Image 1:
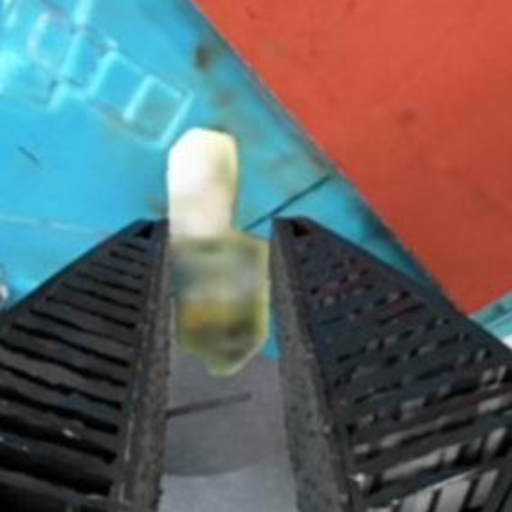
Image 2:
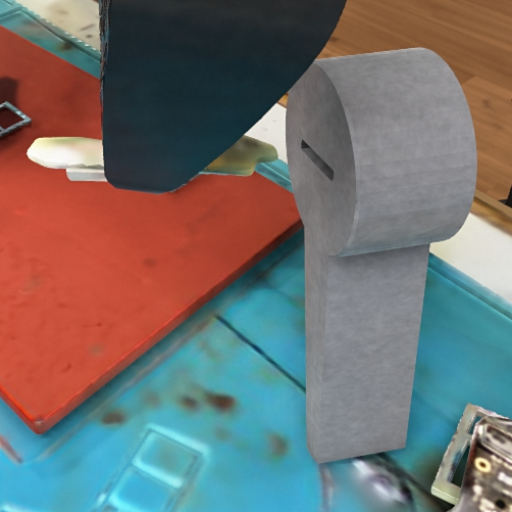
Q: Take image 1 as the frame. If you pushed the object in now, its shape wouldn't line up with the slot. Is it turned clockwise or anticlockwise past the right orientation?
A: It's turned clockwise past it.
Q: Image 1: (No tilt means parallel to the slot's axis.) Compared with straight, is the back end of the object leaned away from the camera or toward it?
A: Toward the camera
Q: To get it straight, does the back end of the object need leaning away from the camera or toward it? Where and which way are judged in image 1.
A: Away from the camera
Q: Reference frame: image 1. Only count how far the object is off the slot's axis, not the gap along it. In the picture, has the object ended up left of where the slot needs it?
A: No
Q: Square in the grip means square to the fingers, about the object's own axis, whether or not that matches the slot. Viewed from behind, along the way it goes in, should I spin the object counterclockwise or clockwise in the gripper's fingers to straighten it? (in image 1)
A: clockwise
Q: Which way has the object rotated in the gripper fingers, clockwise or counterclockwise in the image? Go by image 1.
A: Counterclockwise
